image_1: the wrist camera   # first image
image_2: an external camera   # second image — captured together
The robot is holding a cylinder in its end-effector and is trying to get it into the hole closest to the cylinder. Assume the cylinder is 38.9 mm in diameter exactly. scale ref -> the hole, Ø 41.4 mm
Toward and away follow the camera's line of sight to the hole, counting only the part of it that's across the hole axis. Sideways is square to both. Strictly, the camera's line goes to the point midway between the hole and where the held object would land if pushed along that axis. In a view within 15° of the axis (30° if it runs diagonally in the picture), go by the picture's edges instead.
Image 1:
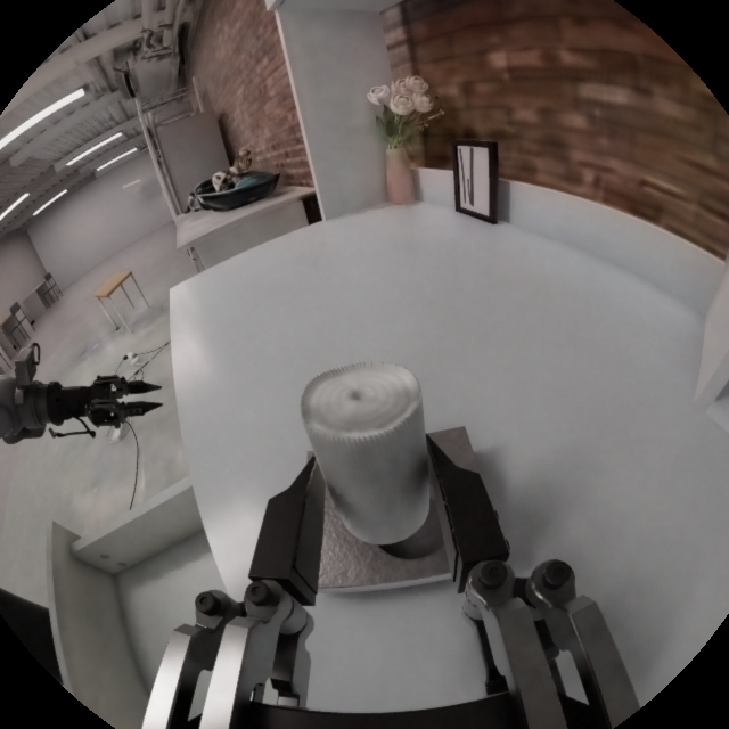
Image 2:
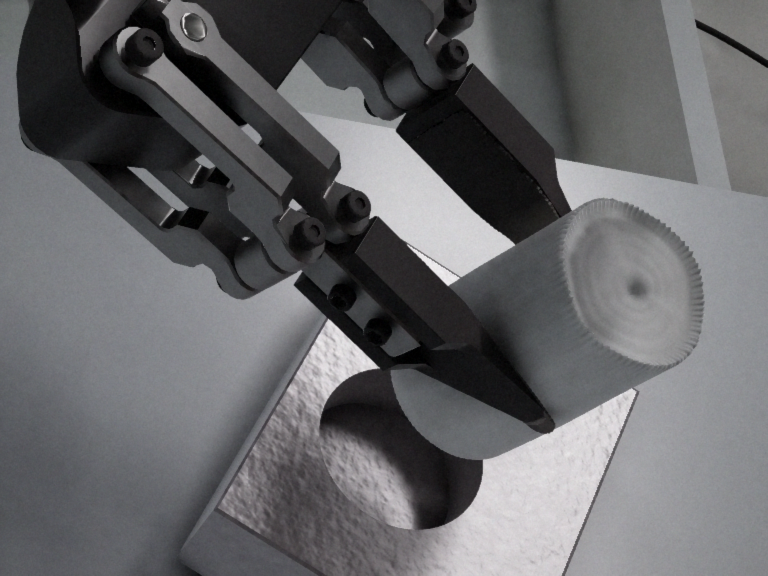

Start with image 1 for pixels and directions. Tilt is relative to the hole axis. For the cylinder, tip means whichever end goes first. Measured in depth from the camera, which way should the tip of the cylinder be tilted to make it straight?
Away from the camera
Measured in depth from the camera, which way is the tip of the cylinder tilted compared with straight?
Toward the camera
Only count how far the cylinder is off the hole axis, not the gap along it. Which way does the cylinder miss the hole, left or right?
left
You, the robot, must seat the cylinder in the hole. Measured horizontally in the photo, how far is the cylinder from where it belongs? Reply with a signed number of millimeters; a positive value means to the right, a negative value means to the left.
-10 mm
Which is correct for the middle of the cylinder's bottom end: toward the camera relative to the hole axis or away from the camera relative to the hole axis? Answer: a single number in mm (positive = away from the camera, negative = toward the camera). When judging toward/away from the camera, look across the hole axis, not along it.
+2
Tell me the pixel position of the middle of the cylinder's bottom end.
[385, 507]
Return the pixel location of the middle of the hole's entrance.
[410, 518]
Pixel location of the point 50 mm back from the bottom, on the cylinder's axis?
[365, 424]
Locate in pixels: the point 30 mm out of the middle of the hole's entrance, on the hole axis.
[408, 496]
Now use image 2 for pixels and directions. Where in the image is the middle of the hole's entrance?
[402, 446]
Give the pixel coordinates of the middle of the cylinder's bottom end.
[456, 381]
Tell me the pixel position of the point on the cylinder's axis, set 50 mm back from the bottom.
[595, 303]
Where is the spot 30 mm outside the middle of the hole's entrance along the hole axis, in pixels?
[455, 391]
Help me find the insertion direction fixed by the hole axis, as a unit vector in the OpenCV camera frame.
[-0.37, 0.48, 0.79]
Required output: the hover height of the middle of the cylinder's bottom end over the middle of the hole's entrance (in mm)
19 mm
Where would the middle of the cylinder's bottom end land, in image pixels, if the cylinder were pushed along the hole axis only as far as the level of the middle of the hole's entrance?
[423, 416]
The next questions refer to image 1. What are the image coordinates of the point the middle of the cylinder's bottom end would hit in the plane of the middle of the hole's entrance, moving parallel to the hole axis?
[389, 519]
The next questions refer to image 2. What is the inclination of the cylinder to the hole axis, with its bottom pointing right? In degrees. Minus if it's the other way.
-11
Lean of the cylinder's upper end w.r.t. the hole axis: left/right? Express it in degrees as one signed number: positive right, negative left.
+11
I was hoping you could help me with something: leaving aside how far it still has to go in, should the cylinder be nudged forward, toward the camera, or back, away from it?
forward
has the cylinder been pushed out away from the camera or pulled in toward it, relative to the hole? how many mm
pushed out away from the camera, 10 mm
